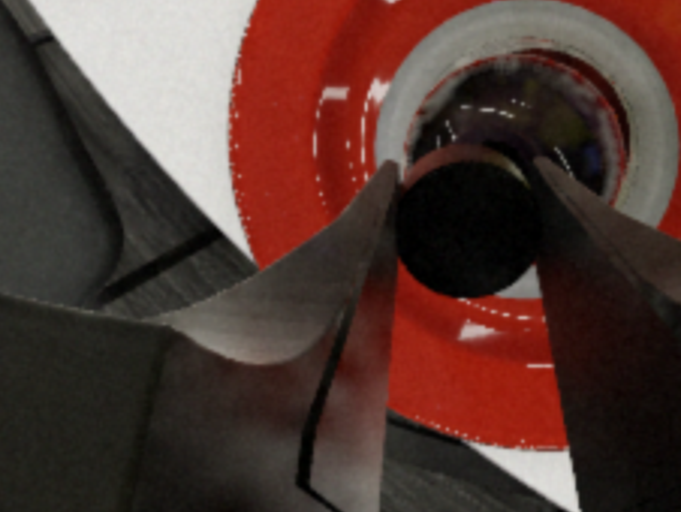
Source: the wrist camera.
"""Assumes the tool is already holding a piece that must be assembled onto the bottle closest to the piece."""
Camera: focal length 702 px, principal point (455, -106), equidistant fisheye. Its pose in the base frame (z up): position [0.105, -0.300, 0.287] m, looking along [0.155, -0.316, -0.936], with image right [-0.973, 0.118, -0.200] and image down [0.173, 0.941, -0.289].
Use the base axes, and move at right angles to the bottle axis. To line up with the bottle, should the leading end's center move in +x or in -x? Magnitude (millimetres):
-x, 5 mm

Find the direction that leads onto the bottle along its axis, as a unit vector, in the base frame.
[0.00, 0.00, -1.00]

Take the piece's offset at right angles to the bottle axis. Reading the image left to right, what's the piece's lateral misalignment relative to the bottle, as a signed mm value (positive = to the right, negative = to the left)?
-4 mm

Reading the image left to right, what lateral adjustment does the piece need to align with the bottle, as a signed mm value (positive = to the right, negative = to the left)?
+4 mm

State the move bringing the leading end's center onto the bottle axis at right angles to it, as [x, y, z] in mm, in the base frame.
[-4.6, -4.7, 0.0]

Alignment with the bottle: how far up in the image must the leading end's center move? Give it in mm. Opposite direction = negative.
5

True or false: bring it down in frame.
False

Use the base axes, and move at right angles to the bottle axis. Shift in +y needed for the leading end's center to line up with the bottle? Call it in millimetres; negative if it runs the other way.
-5
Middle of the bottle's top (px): (489, 177)
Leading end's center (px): (463, 206)
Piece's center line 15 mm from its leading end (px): (468, 224)
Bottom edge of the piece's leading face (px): (463, 268)
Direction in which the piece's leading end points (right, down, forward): [-0.04, 0.22, 0.98]
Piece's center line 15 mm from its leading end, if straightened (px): (447, 218)
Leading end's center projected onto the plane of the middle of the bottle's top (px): (470, 201)
